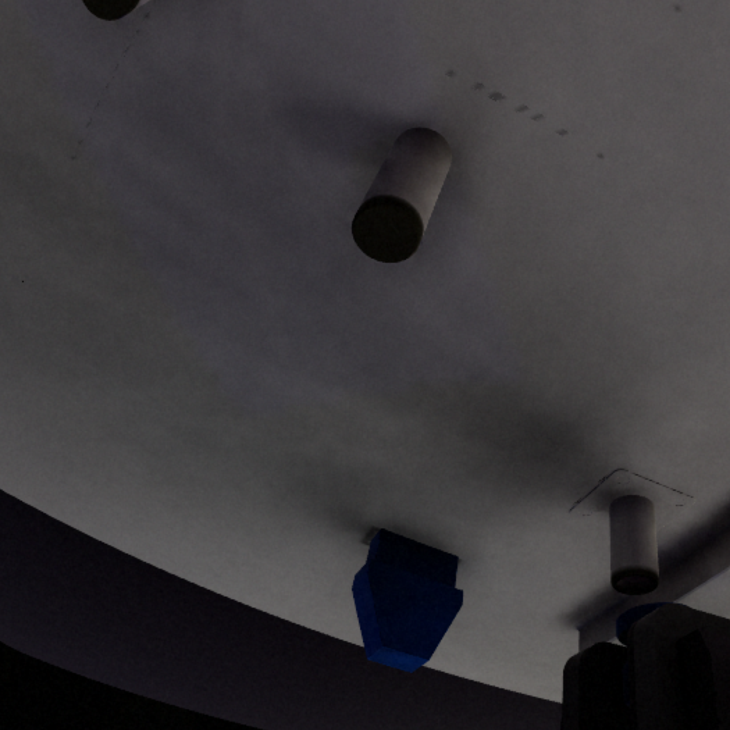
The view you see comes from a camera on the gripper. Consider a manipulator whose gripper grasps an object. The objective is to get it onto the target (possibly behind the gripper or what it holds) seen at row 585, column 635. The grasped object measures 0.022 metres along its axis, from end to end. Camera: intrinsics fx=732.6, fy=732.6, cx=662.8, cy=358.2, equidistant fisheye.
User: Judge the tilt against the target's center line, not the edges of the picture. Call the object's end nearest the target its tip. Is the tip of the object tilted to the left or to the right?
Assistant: The tip is tilted to the left.
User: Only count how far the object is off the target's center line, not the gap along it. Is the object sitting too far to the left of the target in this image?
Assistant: No
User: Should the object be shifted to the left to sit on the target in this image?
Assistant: Yes
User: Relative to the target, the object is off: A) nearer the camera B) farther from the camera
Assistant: B
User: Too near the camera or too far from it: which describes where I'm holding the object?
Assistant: Too far from it.
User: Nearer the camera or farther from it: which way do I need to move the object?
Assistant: Nearer the camera.
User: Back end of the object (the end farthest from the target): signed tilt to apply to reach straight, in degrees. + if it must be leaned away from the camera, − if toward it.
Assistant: -3°
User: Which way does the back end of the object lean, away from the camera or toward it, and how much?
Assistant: Away from the camera, 3 degrees.
